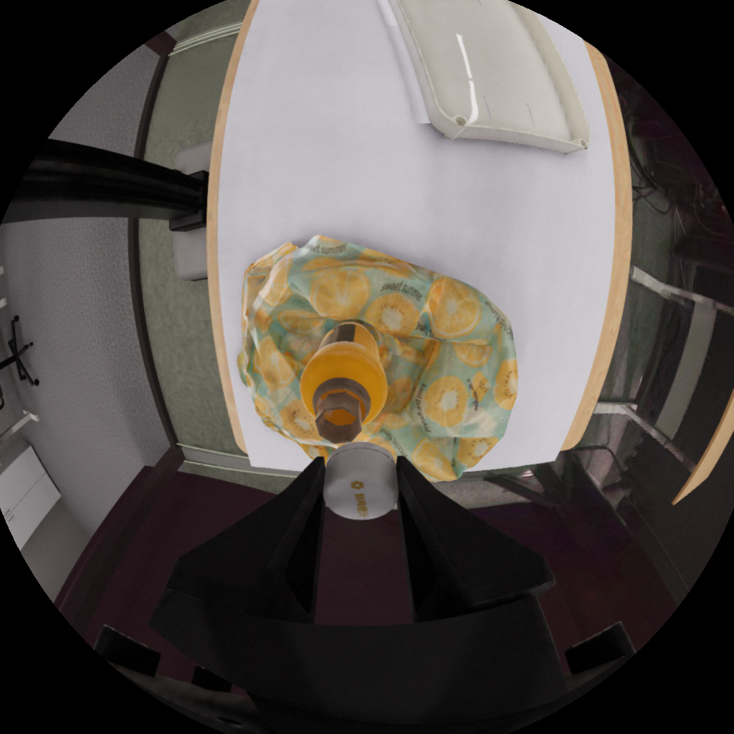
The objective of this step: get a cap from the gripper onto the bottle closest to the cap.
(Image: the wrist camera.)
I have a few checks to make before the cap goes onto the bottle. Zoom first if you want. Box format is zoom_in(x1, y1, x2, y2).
zoom_in(280, 340, 440, 500)
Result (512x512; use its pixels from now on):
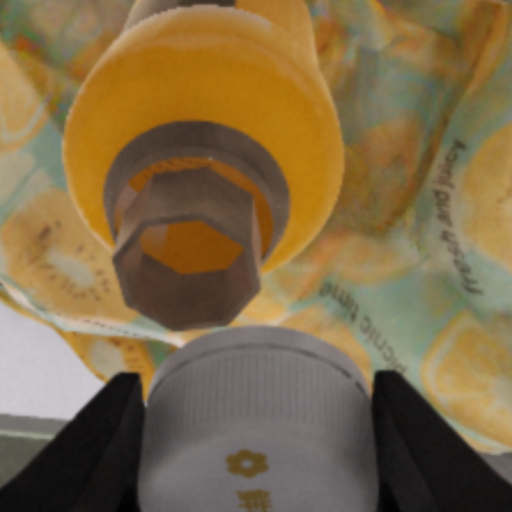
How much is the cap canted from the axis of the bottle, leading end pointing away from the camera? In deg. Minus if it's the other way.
-1
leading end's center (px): (259, 407)
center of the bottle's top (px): (186, 275)
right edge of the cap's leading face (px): (369, 413)
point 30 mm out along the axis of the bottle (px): (170, 395)
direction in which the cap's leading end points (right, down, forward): [-0.01, -0.40, 0.92]
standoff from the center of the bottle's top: 32 mm
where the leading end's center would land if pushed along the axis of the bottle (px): (260, 277)
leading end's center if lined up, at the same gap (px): (169, 405)
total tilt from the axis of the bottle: 1°
